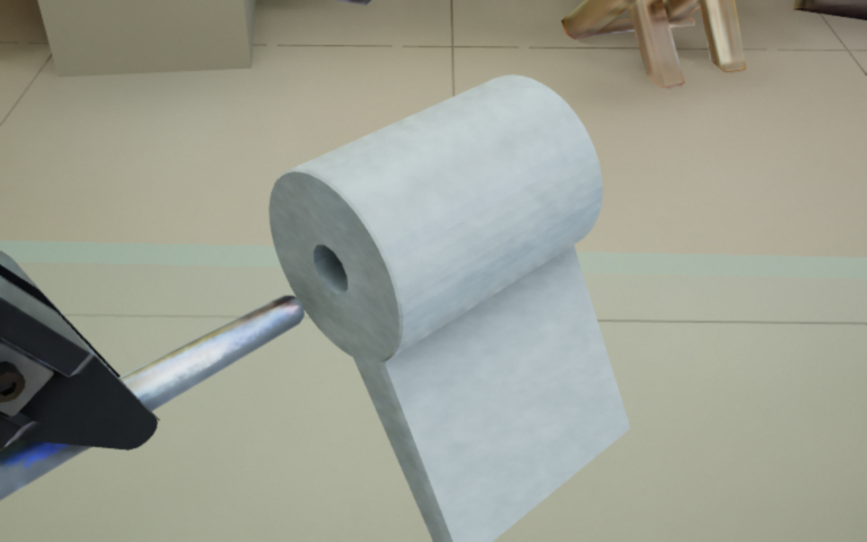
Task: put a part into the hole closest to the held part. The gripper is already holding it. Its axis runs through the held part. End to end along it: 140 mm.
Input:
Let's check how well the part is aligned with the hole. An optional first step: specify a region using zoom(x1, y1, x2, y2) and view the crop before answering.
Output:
zoom(170, 160, 400, 390)
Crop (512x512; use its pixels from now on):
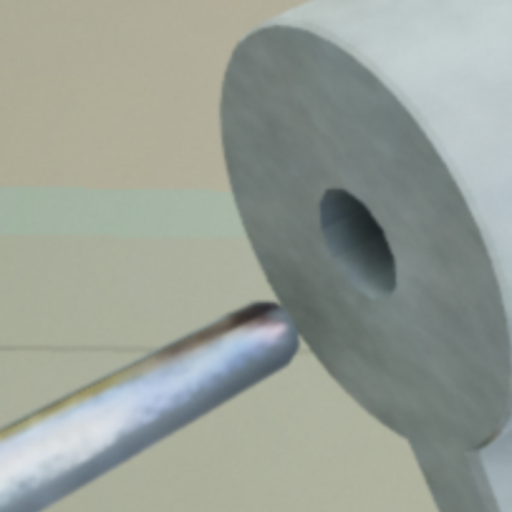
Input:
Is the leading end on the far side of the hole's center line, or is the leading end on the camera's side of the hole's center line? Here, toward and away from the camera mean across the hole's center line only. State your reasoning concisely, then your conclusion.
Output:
Leading end at (286, 324), hole at (357, 244)
Gap along the axis ≈ 5.6 mm
Pushed straight in, it lands at (332, 299)
Its miss has a component of 47.7 px away from the camera
Scale that way ≈ 4.62 px/mm
Offset = 47.7 / 4.62 = 10.3 mm
Answer: Far side
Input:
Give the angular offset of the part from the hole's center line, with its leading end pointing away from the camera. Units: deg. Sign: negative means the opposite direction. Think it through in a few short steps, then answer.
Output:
If it were straight, the part would be seen about 66° from end-on
It's seen about 66° from end-on
Its back end leans 66 - 66 = 0°
Answer: 0
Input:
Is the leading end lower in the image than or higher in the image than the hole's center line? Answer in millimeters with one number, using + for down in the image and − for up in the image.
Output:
3.5
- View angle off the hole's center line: 63°
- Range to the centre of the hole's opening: 19.6 cm
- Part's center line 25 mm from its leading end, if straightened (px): (60, 447)
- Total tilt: 0°
